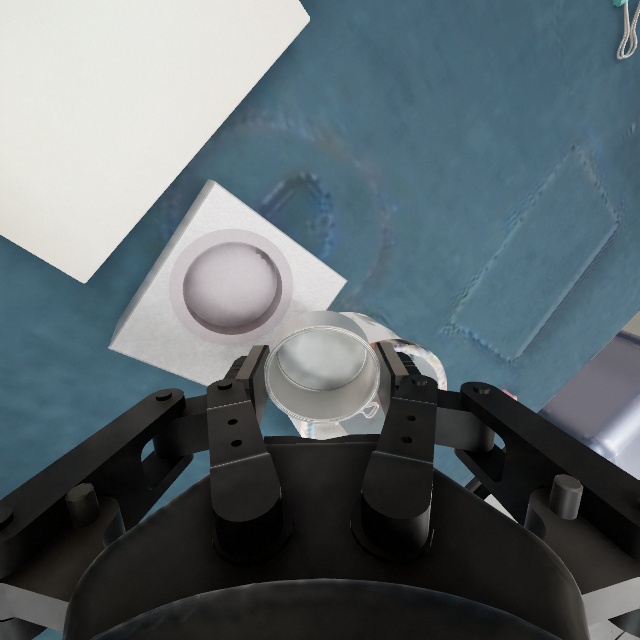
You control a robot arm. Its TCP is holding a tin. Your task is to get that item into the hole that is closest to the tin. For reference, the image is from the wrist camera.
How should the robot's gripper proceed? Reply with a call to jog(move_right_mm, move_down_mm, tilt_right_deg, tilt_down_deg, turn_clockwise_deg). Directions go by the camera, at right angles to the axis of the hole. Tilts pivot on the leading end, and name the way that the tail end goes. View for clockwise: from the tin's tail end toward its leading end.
jog(-33.8, -25.3, 21, -1, 0)
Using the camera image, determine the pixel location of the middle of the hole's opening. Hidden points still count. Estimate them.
[235, 290]
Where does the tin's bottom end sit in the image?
[321, 353]
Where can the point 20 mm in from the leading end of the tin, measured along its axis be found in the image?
[322, 377]
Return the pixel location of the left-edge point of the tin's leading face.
[273, 353]
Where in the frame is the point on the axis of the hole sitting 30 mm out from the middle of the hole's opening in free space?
[245, 312]
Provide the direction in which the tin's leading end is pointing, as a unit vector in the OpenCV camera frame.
[-0.01, -0.43, 0.90]
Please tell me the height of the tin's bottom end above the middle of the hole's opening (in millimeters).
34.5 mm
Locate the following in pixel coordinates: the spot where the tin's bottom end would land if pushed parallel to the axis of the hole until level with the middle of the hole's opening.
[299, 325]
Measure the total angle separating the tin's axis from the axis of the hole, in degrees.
21°
